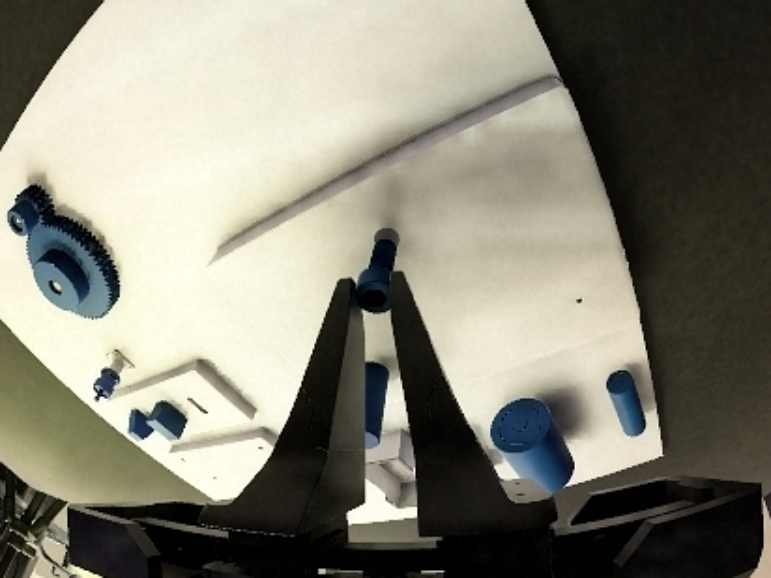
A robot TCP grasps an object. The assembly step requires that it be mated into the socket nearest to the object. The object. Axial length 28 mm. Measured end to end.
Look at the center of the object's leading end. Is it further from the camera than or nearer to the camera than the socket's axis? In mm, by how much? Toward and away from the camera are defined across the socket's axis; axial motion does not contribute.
3.4 mm further
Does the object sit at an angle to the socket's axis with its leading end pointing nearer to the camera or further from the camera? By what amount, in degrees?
2 degrees further
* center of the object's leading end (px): x=385, y=248
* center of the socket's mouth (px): x=387, y=239
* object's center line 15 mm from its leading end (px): x=380, y=272
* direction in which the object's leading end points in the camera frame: [0.10, -0.54, 0.83]
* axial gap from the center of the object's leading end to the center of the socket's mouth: 0.7 mm
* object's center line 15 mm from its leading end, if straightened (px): x=380, y=273
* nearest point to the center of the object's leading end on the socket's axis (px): x=386, y=240
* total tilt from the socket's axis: 2 degrees
